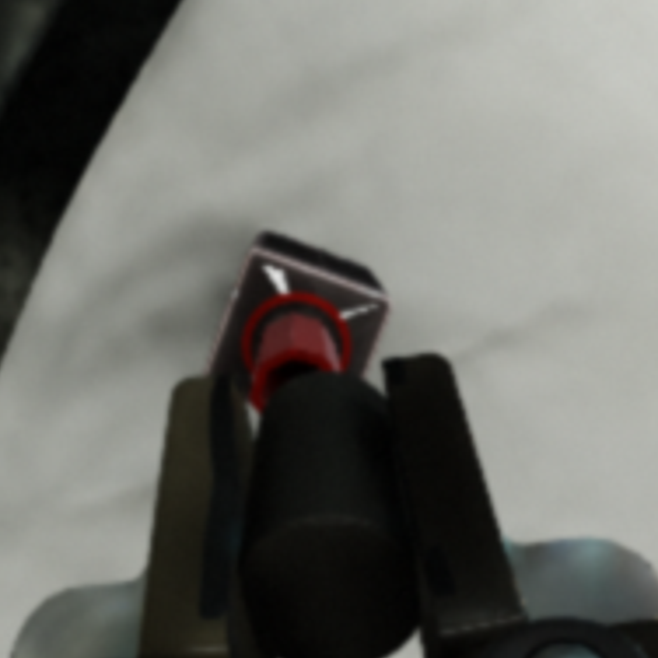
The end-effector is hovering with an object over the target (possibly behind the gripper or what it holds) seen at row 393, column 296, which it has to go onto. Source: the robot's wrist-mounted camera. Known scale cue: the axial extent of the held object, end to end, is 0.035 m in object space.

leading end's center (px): x=327, y=435
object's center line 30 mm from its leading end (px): x=329, y=571
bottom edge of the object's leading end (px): x=328, y=497
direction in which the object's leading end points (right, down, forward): [-0.06, -0.14, 0.99]
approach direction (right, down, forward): [-0.10, -0.01, 0.99]
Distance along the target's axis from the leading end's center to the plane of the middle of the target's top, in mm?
Can't tell exactly from nearly end-on: probably 3 to 16 mm. A look from the side would help.
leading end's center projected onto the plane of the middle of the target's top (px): x=323, y=405
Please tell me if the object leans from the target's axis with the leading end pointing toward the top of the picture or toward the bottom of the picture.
up
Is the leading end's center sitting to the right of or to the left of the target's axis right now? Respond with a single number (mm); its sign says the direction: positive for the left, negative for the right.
-3.5
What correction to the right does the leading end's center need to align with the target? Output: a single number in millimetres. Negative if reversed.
-3.5
